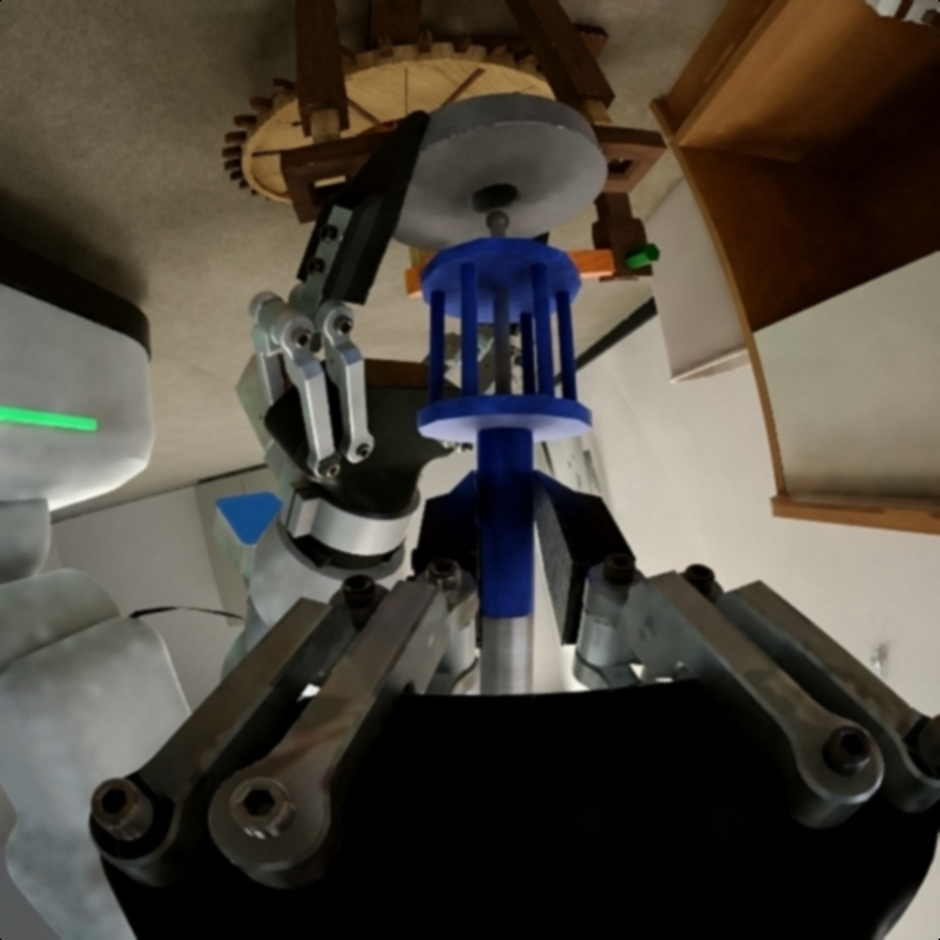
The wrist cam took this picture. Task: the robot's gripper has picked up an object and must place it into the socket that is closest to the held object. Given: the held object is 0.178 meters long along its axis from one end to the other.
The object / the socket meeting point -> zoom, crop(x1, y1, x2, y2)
crop(410, 140, 560, 290)
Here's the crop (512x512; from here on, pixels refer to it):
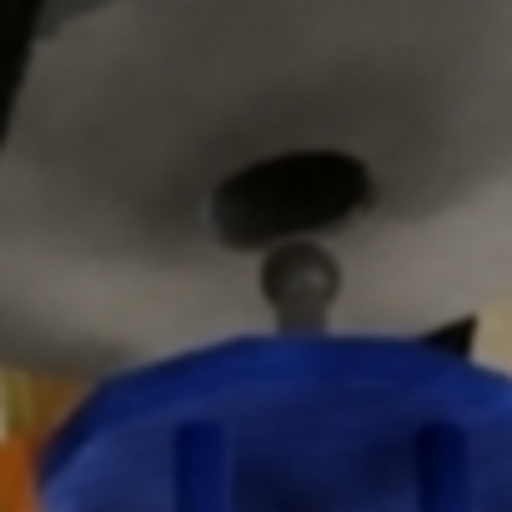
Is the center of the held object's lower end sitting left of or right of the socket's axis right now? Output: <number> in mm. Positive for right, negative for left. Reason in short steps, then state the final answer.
Leading end at (298, 248), socket at (291, 203)
Gap along the axis ≈ 5.4 mm
Pushed straight in, it lands at (286, 205)
Its miss has a component of 5.6 px left
Scale that way ≈ 9.98 px/mm
Offset = 5.6 / 9.98 = 0.6 mm
So: -0.6
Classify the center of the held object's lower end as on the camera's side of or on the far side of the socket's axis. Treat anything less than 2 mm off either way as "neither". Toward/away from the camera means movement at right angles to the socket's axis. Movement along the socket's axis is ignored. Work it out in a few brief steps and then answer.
Leading end at (298, 248), socket at (291, 203)
Gap along the axis ≈ 5.4 mm
Pushed straight in, it lands at (286, 205)
Its miss has a component of 1.0 px away from the camera
Scale that way ≈ 5.05 px/mm
Offset = 1.0 / 5.05 = 0.2 mm
So: neither
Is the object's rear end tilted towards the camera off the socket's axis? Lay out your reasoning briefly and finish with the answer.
If it were straight, the object would be seen about 60° from end-on
It's seen about 53° from end-on
Its rear end leans 60 - 53 = 7° towards the camera, so its leading end points away from the camera
So: yes
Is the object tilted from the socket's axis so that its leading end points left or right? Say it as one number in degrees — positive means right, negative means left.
10
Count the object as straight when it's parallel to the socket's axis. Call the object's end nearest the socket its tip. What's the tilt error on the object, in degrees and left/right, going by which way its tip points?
10° right
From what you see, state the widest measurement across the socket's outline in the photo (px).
173 px
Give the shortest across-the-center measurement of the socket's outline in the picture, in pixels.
87 px
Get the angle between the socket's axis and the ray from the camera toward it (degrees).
58 degrees
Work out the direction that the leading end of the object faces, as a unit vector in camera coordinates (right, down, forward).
[-0.01, -1.00, 0.08]
